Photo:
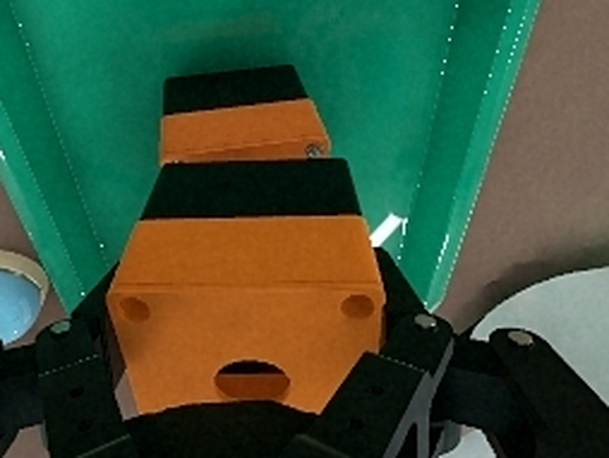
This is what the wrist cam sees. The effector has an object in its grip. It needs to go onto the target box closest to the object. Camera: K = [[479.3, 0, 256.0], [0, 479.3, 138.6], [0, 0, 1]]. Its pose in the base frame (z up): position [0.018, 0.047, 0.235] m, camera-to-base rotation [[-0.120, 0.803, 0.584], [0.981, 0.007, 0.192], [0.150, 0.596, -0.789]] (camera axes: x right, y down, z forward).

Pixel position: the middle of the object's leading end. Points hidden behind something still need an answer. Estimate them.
(258, 238)

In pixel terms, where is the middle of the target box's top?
(250, 213)

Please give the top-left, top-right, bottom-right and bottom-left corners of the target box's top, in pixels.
(157, 157), (331, 135), (323, 256), (183, 278)

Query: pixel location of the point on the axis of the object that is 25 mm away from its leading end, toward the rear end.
(256, 284)

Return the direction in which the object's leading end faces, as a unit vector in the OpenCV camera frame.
[0.04, -0.49, 0.87]

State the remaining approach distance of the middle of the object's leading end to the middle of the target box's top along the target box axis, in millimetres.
21.8 mm

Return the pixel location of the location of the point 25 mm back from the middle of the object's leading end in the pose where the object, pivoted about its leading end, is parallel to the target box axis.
(269, 289)

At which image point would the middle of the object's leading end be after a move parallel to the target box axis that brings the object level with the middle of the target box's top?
(251, 201)

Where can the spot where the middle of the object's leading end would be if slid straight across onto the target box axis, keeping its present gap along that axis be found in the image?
(258, 250)

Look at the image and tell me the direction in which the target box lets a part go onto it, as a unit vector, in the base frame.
[0.00, 0.00, -1.00]

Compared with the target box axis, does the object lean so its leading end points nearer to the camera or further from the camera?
Further

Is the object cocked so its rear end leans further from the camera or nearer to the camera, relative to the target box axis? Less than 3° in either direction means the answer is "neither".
Nearer

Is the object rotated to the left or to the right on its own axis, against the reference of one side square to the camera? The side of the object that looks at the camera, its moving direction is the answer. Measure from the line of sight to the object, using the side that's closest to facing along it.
Left

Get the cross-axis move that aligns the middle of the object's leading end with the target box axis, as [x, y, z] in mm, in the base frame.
[7.7, 0.7, 0.0]

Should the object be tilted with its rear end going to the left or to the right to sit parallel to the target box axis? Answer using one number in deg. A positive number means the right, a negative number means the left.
9

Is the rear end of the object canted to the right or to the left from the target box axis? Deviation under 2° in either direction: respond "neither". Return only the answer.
Left

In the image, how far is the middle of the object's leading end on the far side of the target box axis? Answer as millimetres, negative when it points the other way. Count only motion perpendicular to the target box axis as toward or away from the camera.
-7.7

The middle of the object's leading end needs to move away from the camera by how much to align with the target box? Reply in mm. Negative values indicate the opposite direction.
7.7

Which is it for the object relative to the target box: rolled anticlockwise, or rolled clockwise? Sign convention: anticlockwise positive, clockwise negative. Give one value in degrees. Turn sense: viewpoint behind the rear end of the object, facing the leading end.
0

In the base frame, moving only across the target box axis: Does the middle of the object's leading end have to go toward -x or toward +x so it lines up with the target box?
+x
